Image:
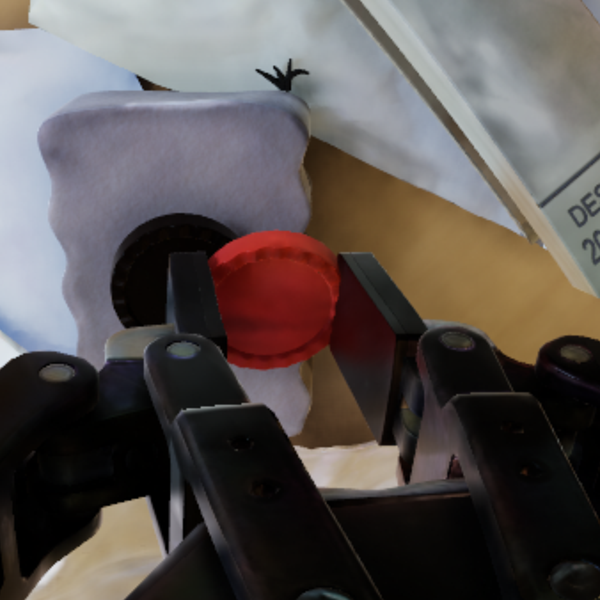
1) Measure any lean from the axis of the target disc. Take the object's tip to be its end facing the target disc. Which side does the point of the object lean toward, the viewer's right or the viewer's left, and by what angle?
The viewer's left, 5°
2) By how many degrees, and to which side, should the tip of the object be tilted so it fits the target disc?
5° to the right
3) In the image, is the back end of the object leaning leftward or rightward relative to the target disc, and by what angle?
Rightward, 5°
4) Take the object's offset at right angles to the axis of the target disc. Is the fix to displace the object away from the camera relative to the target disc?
Yes
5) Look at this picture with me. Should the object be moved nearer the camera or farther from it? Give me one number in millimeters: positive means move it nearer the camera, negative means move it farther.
-2 mm
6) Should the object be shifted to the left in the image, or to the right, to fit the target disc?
It should be shifted to the left.
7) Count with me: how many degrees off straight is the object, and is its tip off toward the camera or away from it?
11 degrees, toward the camera.
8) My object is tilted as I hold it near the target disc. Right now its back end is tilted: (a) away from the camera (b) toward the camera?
a
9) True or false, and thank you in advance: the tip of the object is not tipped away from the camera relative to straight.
True
